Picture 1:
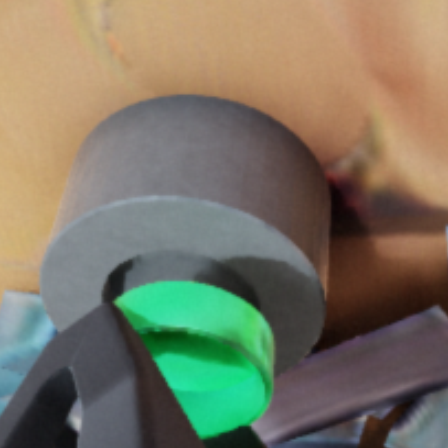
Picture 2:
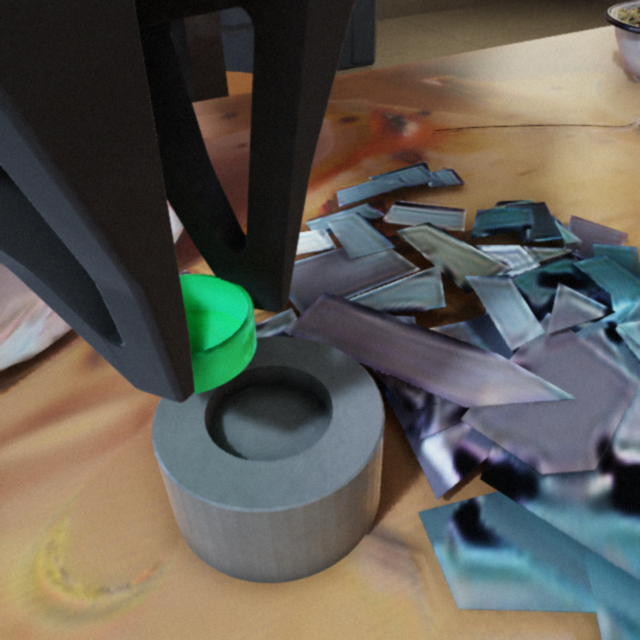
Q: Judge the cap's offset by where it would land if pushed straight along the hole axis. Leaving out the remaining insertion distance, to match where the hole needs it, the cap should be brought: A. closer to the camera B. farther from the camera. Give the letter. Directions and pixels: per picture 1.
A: B

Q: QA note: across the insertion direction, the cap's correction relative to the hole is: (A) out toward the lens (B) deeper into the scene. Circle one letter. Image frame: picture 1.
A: B

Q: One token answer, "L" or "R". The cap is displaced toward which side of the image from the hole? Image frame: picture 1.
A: R

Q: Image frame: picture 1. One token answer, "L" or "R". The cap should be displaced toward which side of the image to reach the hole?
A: L
